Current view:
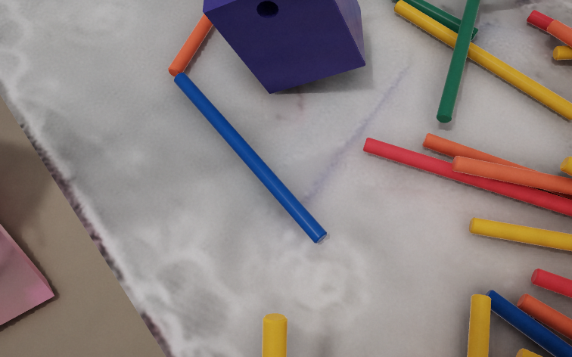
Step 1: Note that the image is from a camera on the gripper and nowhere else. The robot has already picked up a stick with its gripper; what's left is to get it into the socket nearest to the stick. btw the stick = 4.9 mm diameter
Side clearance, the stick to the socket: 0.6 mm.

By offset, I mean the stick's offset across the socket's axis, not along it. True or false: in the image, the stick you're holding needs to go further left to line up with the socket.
True
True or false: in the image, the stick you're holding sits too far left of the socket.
False
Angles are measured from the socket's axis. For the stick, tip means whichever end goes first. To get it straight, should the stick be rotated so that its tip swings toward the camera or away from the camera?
Away from the camera
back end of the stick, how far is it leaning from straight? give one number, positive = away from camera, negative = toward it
+31.2°
